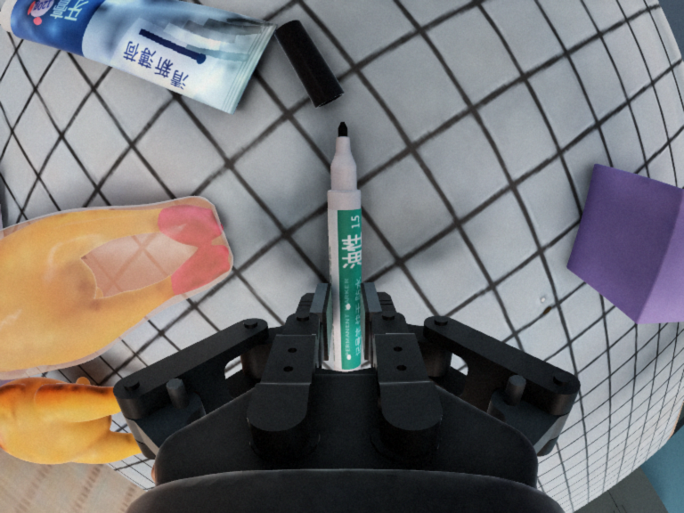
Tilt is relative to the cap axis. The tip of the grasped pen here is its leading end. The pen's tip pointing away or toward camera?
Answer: away
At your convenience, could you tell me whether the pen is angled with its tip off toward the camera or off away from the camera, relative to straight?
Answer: Away
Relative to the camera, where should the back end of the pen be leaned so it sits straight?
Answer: Away from the camera
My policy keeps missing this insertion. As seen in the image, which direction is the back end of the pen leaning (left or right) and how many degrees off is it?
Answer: Left, 26.7 degrees
